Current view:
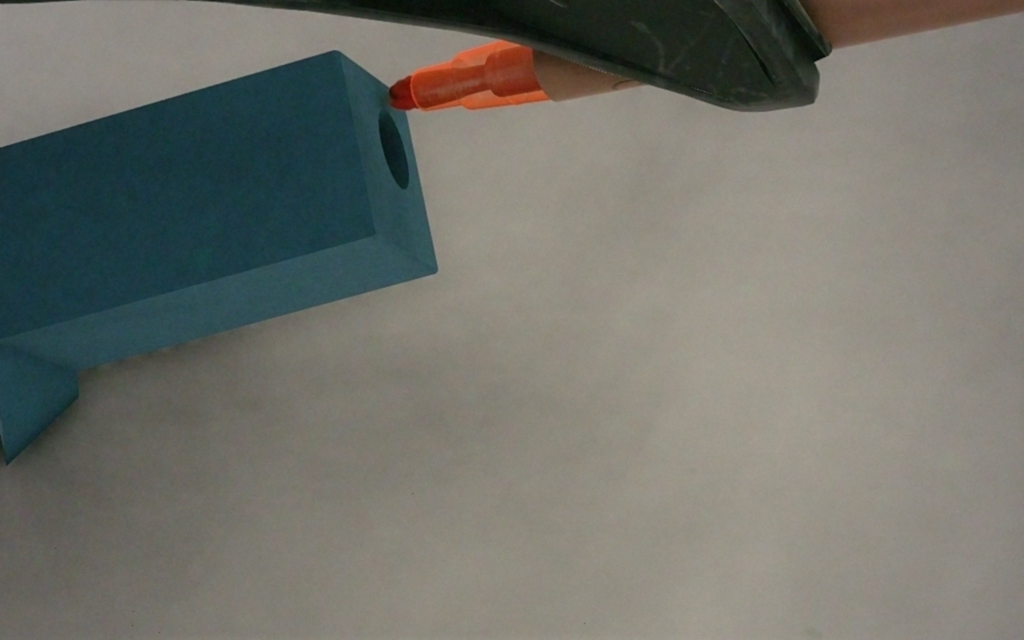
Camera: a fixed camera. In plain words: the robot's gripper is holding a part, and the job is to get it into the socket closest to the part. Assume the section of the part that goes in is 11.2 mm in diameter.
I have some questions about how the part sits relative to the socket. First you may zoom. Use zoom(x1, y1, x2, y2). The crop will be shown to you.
zoom(350, 0, 640, 290)
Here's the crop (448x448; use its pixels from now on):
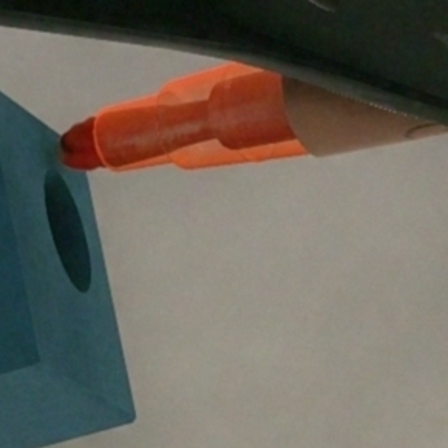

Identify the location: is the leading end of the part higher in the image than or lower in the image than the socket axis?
higher

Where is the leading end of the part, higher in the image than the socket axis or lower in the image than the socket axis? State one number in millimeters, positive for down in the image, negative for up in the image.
-7.2

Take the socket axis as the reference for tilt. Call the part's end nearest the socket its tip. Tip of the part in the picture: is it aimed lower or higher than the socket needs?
higher

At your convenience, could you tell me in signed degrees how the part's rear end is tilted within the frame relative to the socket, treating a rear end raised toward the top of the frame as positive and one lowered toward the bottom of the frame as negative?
-4°

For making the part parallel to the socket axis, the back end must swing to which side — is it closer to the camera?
no

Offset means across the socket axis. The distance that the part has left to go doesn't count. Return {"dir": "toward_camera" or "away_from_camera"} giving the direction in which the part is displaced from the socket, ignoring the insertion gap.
{"dir": "away_from_camera"}
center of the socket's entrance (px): (67,231)
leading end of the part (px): (56,153)
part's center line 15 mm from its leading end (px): (197,123)
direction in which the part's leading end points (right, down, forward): [-0.87, 0.15, 0.47]
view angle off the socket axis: 75 deg
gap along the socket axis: 0.6 mm
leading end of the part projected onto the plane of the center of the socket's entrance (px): (50,155)
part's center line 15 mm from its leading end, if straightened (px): (209,109)
